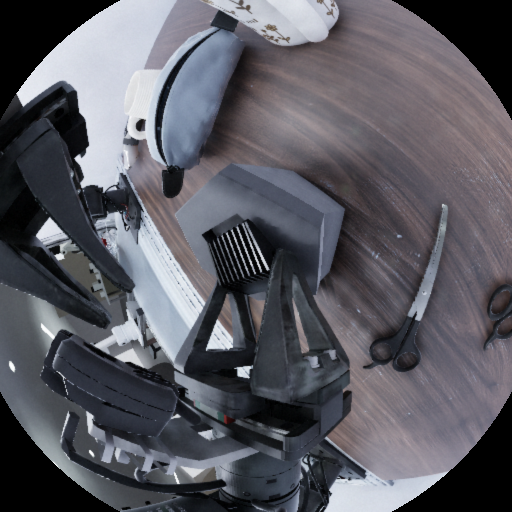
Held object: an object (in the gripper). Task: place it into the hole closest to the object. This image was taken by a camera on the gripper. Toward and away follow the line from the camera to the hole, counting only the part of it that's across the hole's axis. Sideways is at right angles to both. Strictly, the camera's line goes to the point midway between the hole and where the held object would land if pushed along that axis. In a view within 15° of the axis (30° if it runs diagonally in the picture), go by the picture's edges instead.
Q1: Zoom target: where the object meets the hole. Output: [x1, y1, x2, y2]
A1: [160, 130, 360, 330]
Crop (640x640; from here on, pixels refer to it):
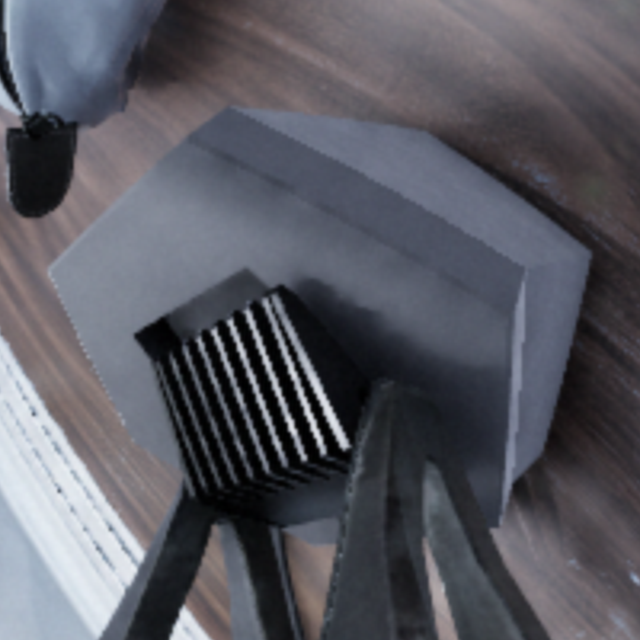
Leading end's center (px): (294, 413)
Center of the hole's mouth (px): (265, 398)
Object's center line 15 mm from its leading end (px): (266, 462)
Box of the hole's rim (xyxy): [122, 257, 428, 491]
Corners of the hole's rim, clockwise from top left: (122, 340), (263, 257), (428, 462), (268, 491)
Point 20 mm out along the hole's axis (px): (224, 463)
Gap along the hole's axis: 5 mm
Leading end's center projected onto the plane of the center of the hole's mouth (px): (303, 397)
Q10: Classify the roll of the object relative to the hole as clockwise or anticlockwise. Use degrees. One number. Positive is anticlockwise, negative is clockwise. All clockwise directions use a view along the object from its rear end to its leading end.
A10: 1
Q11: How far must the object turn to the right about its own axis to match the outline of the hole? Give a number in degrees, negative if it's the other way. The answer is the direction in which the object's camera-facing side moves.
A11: 1
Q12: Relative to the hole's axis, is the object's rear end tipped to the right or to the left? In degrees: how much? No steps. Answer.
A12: 0 degrees
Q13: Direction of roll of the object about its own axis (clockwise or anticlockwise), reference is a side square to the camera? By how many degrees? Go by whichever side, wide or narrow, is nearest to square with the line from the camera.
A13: Clockwise, 28 degrees
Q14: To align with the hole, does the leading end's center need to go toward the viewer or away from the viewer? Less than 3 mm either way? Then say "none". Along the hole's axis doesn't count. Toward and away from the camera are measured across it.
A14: Away
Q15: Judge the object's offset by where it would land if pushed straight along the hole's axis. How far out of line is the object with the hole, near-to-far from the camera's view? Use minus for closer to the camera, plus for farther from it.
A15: -8 mm
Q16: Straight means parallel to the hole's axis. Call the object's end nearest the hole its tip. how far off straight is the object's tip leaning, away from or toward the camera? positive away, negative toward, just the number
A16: +6°
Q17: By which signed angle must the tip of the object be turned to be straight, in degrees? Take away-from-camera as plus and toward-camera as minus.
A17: -6°
